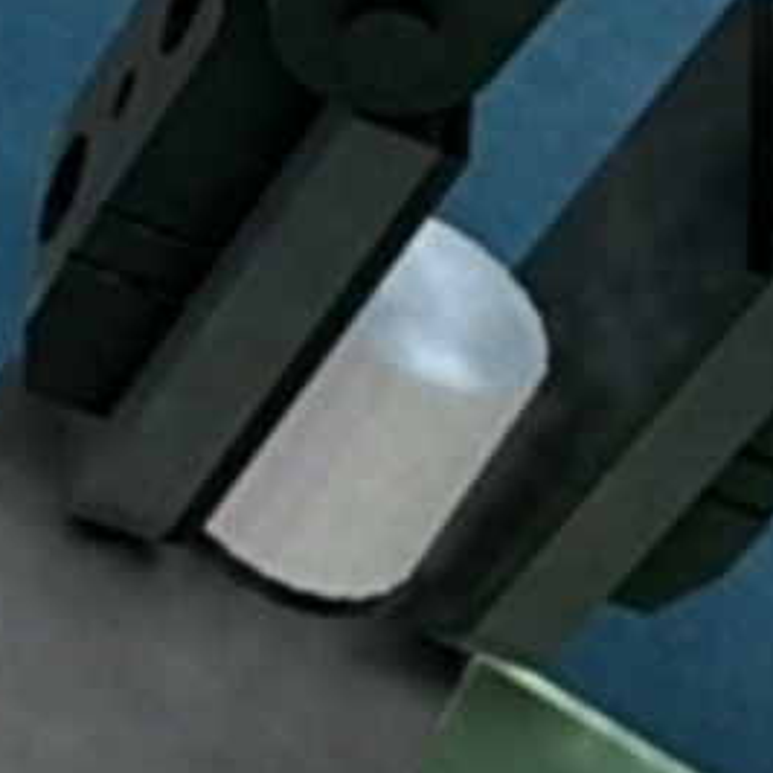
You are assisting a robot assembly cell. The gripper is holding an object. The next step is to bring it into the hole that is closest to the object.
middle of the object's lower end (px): (291, 498)
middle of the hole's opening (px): (271, 491)
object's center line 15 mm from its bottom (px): (415, 310)
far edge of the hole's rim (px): (326, 418)
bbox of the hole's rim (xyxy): [120, 366, 418, 619]
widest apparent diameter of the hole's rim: 341 px
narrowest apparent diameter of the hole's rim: 186 px
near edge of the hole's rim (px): (213, 568)
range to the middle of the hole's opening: 31.6 cm
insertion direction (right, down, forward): [-0.56, 0.68, 0.47]
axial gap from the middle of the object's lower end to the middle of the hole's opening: 2 mm
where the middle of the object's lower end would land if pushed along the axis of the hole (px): (272, 523)
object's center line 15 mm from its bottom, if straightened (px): (429, 316)
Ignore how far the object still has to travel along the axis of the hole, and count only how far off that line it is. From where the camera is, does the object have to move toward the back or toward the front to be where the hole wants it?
back
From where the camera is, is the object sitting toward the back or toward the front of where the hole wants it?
front
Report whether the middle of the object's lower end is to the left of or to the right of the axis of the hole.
right
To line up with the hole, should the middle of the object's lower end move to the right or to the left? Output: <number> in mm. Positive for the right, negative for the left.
-1
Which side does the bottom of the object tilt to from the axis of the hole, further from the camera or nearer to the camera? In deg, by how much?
further, 1.5 deg
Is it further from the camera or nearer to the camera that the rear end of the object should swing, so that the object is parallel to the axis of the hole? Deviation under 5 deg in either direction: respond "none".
none
